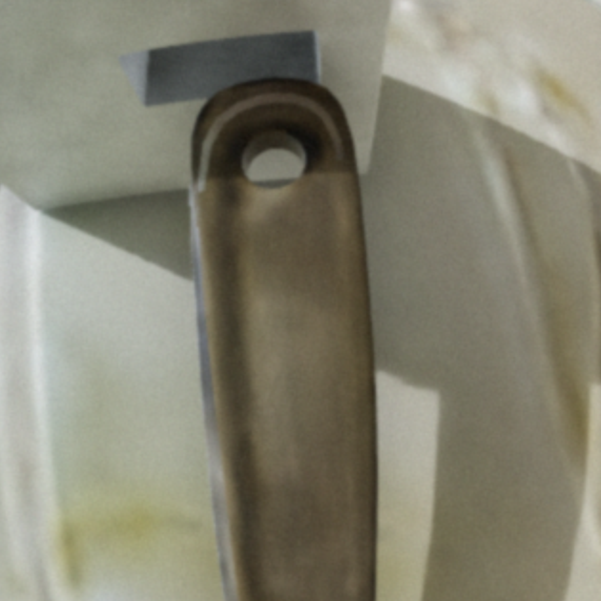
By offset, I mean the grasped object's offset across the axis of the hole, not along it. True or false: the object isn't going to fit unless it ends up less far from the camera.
True
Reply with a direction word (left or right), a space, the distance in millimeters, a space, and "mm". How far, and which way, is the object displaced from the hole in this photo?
right 7 mm
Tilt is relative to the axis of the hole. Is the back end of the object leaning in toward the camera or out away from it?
away
